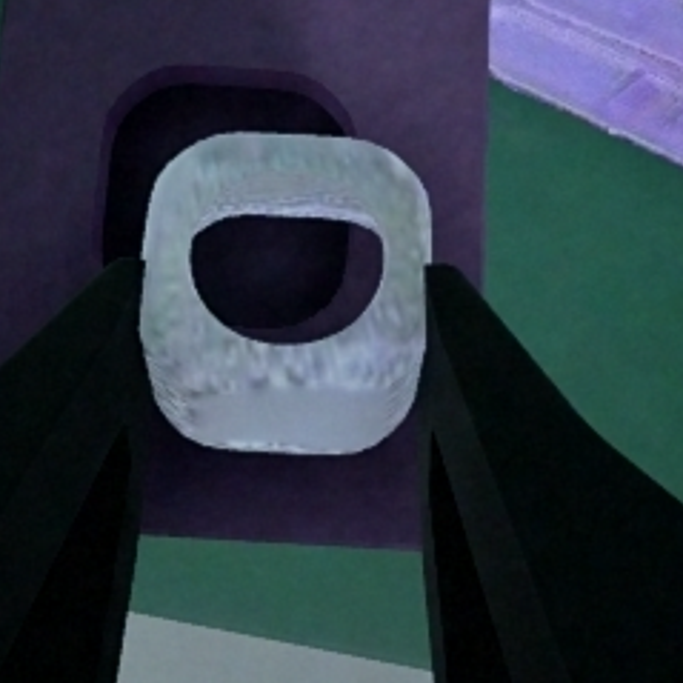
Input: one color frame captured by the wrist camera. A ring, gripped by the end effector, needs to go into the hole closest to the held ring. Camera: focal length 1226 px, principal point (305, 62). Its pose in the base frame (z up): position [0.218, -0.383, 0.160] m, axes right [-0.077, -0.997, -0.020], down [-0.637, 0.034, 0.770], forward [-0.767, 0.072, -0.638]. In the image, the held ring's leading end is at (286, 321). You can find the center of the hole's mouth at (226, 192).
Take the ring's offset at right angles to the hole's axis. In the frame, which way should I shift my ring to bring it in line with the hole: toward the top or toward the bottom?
top
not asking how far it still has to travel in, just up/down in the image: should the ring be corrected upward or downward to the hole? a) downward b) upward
b
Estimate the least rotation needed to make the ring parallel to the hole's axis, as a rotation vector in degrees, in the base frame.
[-2, -21, -2]
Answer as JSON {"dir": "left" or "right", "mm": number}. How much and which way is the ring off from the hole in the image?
{"dir": "right", "mm": 6}
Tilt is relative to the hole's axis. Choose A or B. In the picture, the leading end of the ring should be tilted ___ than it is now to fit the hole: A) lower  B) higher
B
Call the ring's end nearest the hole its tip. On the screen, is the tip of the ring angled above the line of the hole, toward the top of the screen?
No
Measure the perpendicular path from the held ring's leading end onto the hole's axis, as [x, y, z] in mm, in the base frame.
[6.9, 6.2, -13.0]
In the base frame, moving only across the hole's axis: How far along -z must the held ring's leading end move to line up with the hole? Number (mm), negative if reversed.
13
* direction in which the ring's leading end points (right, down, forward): [-0.02, 0.59, 0.81]
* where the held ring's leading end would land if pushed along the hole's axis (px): (283, 327)
